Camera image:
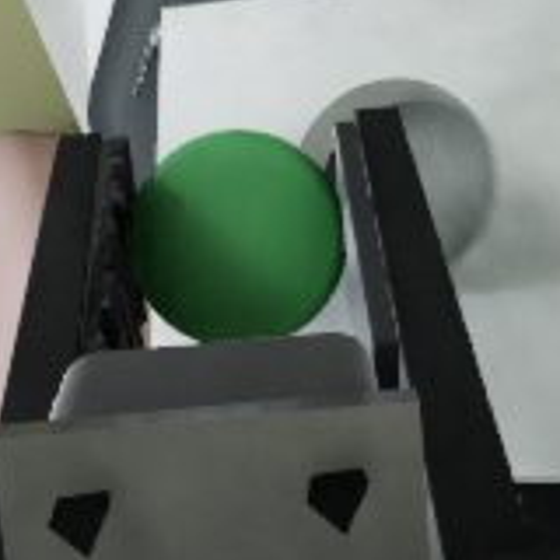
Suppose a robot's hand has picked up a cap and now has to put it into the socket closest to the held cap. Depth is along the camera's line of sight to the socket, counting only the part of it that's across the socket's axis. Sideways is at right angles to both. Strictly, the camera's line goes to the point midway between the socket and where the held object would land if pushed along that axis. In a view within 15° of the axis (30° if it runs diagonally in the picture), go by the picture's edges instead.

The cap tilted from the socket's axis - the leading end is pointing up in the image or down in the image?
up

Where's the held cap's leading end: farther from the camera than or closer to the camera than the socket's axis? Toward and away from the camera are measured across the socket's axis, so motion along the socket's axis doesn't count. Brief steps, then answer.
Leading end at [243, 226], socket at [390, 179]
Gap along the axis ≈ 10.5 mm
Pushed straight in, it lands at [266, 235]
Its miss has a component of 81.8 px farther from the camera
Scale that way ≈ 5.49 px/mm
Offset = 81.8 / 5.49 = 14.9 mm
Answer: farther

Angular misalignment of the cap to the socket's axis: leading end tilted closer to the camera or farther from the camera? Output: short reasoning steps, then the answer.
Leading end at [243, 226]
20 mm back along its center line: [238, 237]
If it were straight, that would be at [193, 205]
The difference has a component of 49.9 px closer to the camera
At about 6.07 px/mm, that's 49.9 / 6.07 = 8.2 mm
Its tail end leans asin(8.2 / 20) = 24° that way, so its leading end points farther from the camera
Answer: farther

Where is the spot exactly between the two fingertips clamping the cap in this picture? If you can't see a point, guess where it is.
[236, 200]

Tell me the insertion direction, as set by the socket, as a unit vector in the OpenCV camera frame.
[0.36, 0.24, 0.90]

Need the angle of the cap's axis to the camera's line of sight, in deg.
5 degrees

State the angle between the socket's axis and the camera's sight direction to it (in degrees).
19 degrees

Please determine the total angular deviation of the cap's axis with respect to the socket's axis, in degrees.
24 degrees
